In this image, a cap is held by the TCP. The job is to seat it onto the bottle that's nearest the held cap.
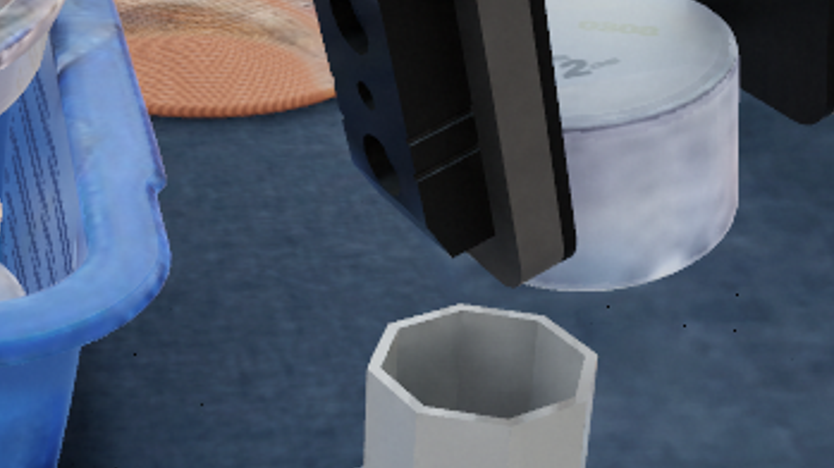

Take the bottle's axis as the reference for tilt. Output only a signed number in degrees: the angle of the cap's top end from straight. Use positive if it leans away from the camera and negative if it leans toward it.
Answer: -7.9
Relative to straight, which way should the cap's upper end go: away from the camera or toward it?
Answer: Its upper end should go away from the camera.
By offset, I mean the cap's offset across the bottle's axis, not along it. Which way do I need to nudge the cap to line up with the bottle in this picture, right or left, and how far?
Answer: Left, 11 mm
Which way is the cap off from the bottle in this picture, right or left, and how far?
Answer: Right, 11 mm
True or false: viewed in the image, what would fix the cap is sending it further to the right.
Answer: False
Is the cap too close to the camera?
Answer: No.
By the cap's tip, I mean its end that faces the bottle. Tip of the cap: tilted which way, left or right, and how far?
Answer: 8.2° to the right
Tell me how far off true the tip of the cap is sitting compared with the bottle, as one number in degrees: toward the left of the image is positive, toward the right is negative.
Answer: -8.2°
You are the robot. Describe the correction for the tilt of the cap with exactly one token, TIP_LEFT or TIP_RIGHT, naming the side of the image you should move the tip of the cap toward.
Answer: TIP_LEFT
